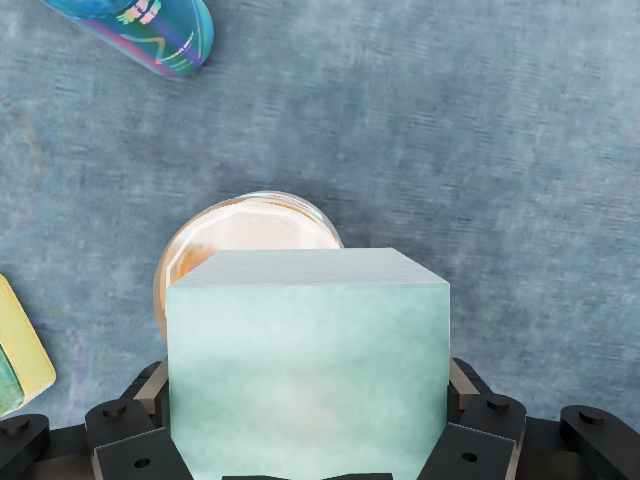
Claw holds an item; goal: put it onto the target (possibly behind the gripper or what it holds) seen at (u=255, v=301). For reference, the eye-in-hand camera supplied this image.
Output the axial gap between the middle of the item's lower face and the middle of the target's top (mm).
3.5
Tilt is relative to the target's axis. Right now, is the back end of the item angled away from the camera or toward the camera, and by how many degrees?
Toward the camera, 5 degrees
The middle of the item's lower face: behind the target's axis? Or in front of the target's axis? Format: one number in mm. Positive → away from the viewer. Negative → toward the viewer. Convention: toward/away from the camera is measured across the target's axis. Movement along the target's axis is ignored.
9.3
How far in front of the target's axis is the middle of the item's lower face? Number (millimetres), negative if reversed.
-9.3
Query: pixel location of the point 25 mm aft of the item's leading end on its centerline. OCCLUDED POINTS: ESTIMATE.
(307, 356)
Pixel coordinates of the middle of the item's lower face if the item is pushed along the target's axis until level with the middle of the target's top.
(307, 332)
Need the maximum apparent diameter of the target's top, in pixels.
208
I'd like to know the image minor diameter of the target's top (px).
196
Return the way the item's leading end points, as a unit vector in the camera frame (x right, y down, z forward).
[-0.03, -0.09, 1.00]
